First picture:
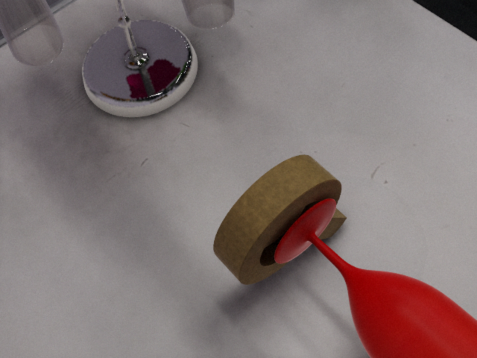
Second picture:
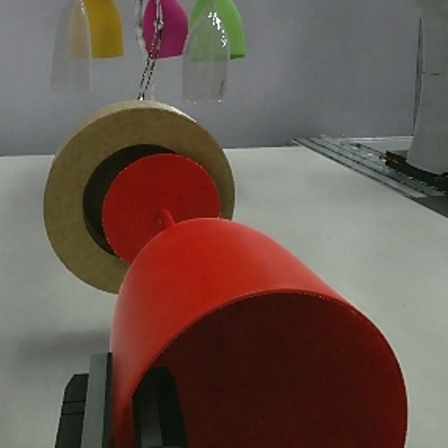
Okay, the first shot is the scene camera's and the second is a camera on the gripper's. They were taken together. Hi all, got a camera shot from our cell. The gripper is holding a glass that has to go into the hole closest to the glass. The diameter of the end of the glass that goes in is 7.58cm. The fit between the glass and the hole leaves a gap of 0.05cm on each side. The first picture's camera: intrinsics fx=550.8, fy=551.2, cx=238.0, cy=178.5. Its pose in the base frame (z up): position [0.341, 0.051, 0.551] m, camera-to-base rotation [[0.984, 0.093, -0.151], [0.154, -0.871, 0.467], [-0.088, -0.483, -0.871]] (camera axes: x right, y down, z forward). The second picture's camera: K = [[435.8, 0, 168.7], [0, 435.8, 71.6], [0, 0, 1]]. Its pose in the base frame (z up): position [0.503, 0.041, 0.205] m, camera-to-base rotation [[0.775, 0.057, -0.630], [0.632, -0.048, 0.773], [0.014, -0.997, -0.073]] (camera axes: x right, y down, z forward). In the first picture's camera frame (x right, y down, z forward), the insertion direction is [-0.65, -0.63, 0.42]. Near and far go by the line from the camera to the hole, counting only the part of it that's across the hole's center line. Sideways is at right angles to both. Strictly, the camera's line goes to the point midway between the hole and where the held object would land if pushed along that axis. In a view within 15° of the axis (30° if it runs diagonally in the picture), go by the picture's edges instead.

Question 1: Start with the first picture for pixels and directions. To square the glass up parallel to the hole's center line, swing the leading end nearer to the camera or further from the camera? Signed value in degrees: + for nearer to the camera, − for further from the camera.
1

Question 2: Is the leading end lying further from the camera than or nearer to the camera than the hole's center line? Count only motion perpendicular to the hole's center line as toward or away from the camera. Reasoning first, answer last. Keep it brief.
The first picture: leading end at (304, 230), hole at (292, 234)
The second picture: leading end at (162, 211), hole at (143, 203)
Let g be the gap along the axis, d the offset away from the first picture's camera, and s the offset downward in the first picture
s ≈ -9.9 mm
In the first picture it looks 5.7 mm out along the axis: 0.96 g + 0.29 d = 5.7
In the second picture it looks 9.2 mm out along the axis: 0.38 g + 0.93 d - 0.02 s = 9.2
Solving: g = 3.4 mm, d = 8.3 mm
So: Further
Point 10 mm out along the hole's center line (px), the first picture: (300, 241)
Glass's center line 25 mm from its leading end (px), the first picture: (324, 249)
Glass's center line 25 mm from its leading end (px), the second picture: (169, 227)
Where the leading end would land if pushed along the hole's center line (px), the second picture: (161, 209)
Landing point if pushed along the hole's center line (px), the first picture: (302, 228)
